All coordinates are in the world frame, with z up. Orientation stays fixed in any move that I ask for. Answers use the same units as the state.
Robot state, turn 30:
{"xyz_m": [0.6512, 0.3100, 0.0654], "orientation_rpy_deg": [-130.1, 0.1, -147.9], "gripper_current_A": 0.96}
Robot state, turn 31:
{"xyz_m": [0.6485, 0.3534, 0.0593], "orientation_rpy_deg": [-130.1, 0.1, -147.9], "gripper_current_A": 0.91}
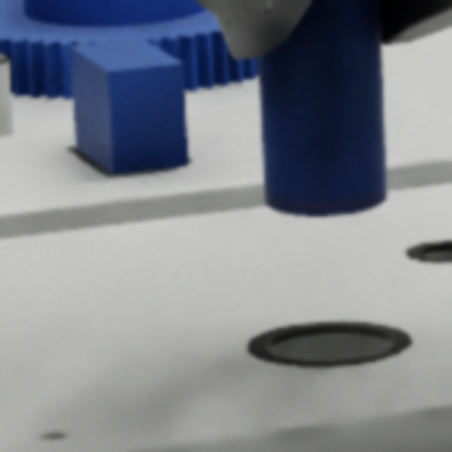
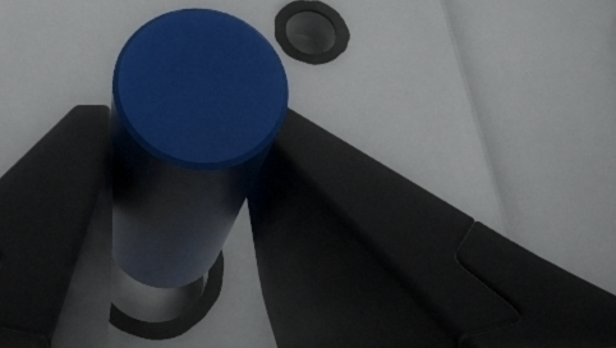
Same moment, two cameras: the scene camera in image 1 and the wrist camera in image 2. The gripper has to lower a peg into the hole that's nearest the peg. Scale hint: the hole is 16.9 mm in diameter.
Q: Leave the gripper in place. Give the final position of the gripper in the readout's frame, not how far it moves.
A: [0.6485, 0.3534, 0.0593]
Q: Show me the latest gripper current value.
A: 0.91 A
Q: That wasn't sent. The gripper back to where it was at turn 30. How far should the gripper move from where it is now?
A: [0.0027, -0.0434, 0.0061]
